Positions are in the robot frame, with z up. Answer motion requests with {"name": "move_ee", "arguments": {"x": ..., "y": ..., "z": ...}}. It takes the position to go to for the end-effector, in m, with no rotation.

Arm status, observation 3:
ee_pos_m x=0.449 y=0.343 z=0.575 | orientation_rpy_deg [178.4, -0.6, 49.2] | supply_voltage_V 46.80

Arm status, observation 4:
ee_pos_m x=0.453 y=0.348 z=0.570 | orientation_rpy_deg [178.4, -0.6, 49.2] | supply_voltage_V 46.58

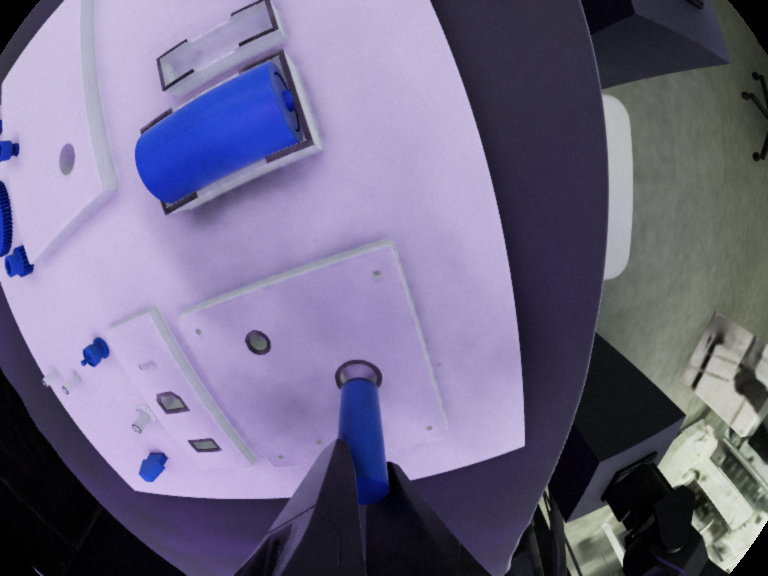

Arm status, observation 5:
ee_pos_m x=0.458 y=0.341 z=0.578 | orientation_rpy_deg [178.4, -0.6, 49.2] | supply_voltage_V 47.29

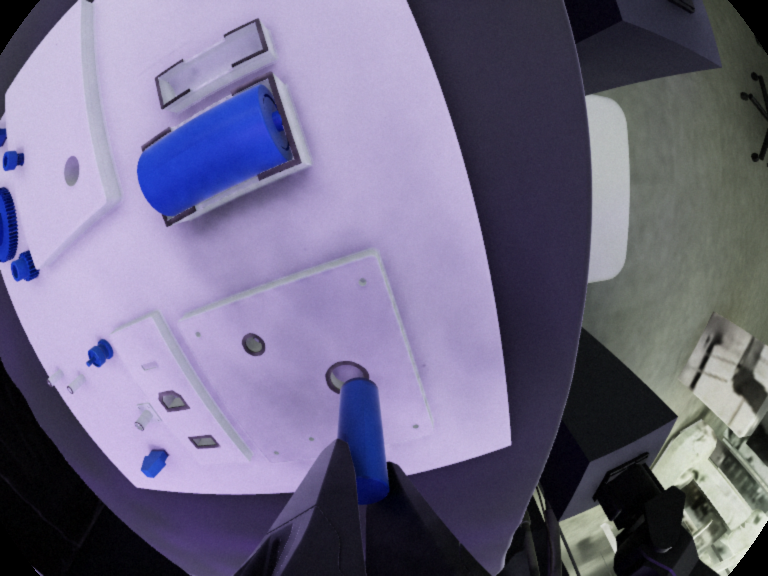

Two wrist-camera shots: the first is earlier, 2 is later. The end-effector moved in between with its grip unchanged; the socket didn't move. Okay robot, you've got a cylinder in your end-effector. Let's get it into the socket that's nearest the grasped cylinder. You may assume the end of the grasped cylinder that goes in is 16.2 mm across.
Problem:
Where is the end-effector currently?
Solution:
x=0.458 y=0.341 z=0.578
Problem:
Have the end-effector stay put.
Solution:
{"name": "move_ee", "arguments": {"x": 0.458, "y": 0.341, "z": 0.578}}
